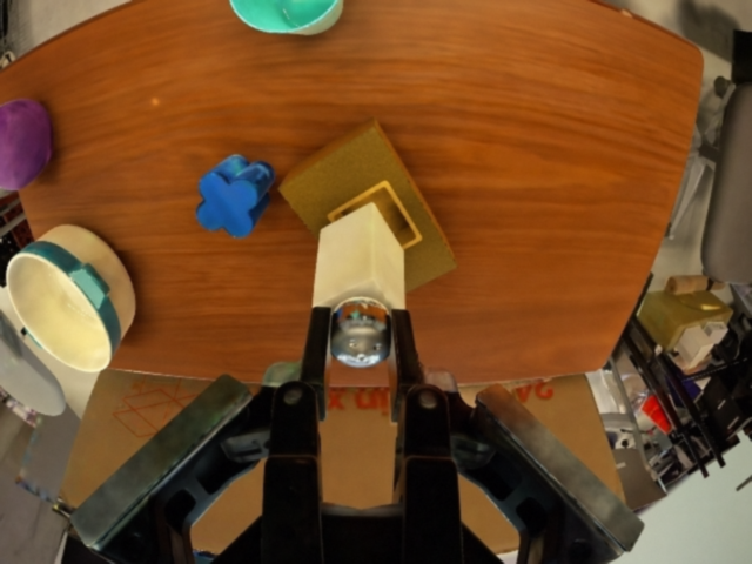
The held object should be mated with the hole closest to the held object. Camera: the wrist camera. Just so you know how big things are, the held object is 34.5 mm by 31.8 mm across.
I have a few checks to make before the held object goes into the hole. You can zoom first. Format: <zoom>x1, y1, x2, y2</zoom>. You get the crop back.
<zoom>230, 130, 510, 410</zoom>
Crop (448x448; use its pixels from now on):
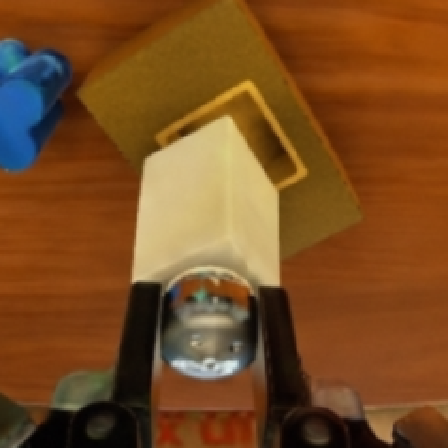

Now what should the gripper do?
Tilt the held object's tail end 3.8° toward the viewer, pivoting on its leading end. Shift the held object 7.0 mm to the right and 1.9 mm toward the viewer. Then push it straight in.

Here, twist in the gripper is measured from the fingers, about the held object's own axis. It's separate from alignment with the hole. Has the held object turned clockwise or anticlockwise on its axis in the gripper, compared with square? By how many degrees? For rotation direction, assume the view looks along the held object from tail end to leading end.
33.9° anticlockwise

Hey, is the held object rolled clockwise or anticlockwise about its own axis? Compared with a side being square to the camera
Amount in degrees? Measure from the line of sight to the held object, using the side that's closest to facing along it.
31.7° anticlockwise

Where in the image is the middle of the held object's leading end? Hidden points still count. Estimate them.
(212, 175)

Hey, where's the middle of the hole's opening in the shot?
(232, 155)

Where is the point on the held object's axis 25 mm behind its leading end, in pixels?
(211, 220)

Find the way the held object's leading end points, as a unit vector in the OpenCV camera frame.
[-0.02, -0.61, 0.79]

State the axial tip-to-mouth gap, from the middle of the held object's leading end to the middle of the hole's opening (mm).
11.6

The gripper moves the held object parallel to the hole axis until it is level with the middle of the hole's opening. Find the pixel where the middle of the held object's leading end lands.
(212, 160)
